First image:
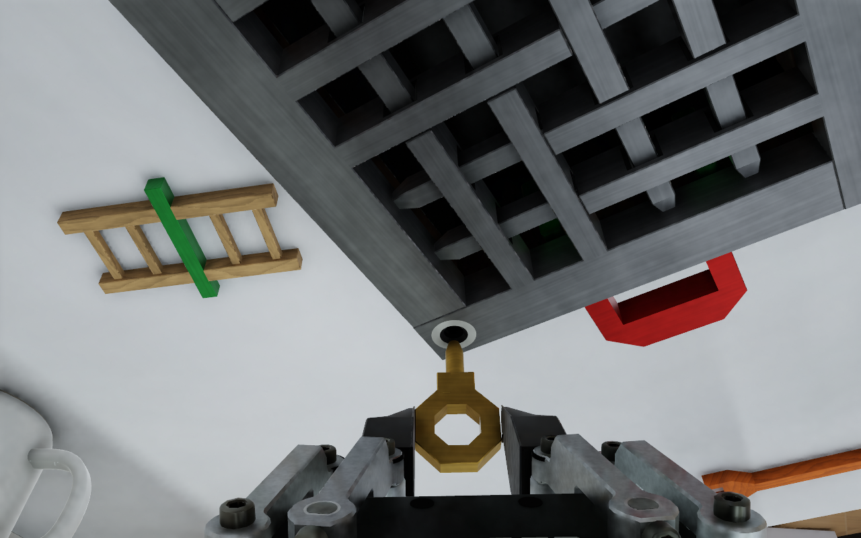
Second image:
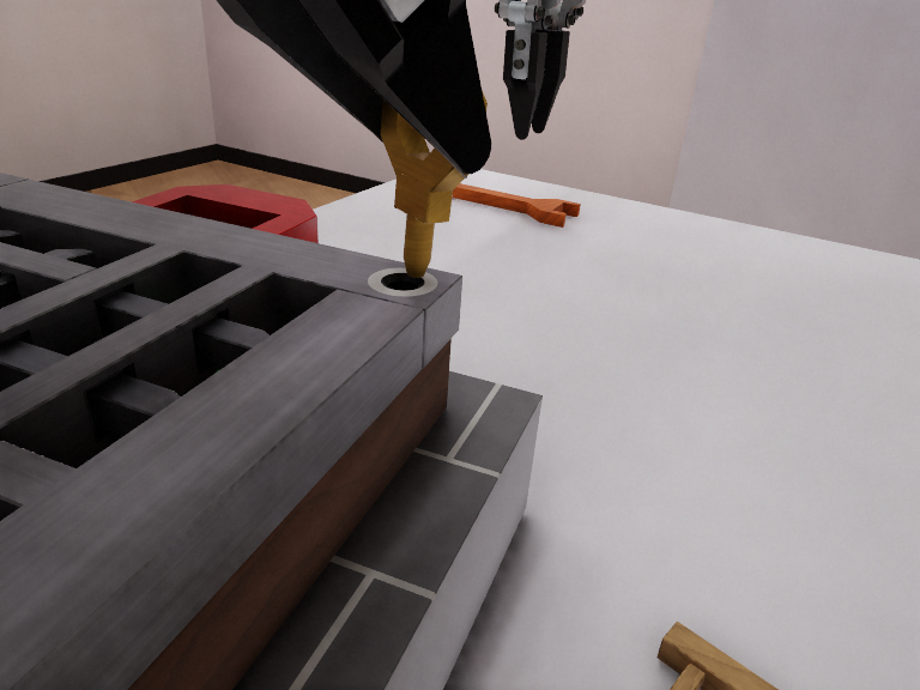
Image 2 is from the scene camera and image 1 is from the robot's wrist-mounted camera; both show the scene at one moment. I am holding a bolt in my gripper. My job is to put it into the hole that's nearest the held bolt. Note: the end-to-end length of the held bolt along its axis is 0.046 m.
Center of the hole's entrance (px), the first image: (453, 334)
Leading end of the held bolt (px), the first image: (453, 343)
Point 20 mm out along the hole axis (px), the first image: (456, 383)
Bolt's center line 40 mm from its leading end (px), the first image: (458, 451)
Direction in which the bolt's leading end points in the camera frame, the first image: [-0.01, -0.75, 0.67]
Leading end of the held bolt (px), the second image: (415, 275)
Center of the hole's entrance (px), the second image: (402, 281)
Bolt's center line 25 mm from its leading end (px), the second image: (426, 158)
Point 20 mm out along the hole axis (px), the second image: (405, 189)
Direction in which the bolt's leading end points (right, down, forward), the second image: [-0.12, 0.88, 0.45]
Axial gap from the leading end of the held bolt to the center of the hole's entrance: 0.8 mm
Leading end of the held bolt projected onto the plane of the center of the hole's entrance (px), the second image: (415, 278)
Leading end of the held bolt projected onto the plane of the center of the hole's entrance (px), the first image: (453, 341)

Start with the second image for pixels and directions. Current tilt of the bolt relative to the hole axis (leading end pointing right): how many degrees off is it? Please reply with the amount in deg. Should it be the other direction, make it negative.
-3

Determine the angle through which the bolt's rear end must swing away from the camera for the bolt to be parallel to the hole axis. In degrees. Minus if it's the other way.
-2

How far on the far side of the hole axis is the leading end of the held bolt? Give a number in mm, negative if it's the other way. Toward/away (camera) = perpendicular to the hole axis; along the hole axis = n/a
1.9

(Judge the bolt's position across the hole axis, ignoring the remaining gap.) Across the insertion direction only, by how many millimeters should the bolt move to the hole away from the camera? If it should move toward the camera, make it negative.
-1.9 mm
